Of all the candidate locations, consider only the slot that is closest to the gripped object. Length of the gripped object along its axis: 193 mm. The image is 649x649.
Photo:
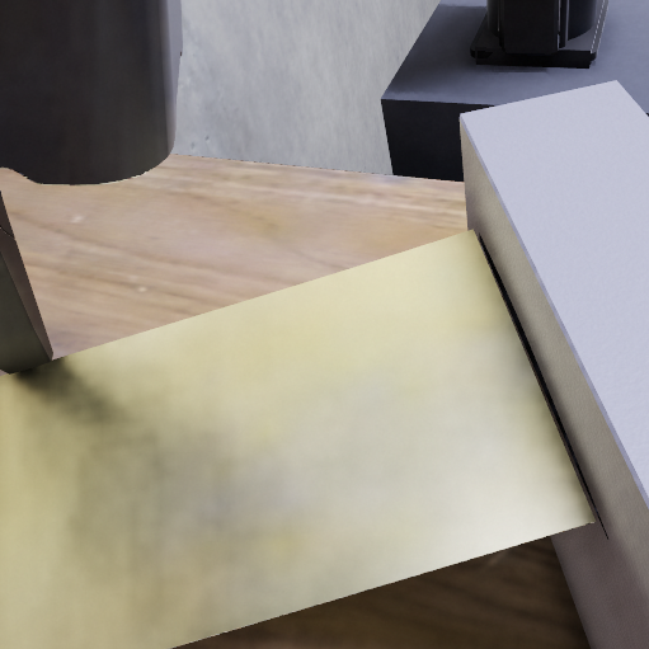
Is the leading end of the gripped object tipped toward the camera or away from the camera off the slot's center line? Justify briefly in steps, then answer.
Leading end at (523, 346)
50 mm back along its center line: (301, 413)
If it were straight, that would be at (294, 399)
The difference has a component of 2.5 px away from the camera
At about 0.66 px/mm, that's 2.5 / 0.66 = 3.8 mm
Its tail end leans asin(3.8 / 50) = 4° that way, so its leading end points toward the camera
So: toward

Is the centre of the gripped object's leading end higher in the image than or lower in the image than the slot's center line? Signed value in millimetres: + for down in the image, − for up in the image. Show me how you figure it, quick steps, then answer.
Leading end at (523, 346), slot at (531, 353)
Gap along the axis ≈ 1.8 mm
Pushed straight in, it lands at (531, 344)
Its miss has a component of 9.3 px up in the image
Scale that way ≈ 4.66 px/mm
Offset = 9.3 / 4.66 = 2.0 mm
So: -2.0

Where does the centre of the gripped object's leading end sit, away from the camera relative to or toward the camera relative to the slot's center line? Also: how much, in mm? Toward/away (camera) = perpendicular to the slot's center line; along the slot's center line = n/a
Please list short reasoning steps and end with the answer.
Leading end at (523, 346), slot at (531, 353)
Gap along the axis ≈ 1.8 mm
Pushed straight in, it lands at (531, 344)
Its miss has a component of 2.3 px toward the camera
Scale that way ≈ 0.96 px/mm
Offset = 2.3 / 0.96 = 2.4 mm
So: toward, 2.4 mm

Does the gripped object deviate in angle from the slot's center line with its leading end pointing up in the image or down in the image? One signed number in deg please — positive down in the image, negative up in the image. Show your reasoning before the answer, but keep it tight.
Leading end at (523, 346)
50 mm back along its center line: (301, 413)
If it were straight, that would be at (294, 399)
The difference has a component of 15.1 px down in the image
At about 4.73 px/mm, that's 15.1 / 4.73 = 3.2 mm
Its tail end leans asin(3.2 / 50) = 4° that way, so its leading end points up in the image
So: -4
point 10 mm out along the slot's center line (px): (486, 364)
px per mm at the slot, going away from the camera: 0.9
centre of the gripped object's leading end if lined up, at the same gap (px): (523, 355)
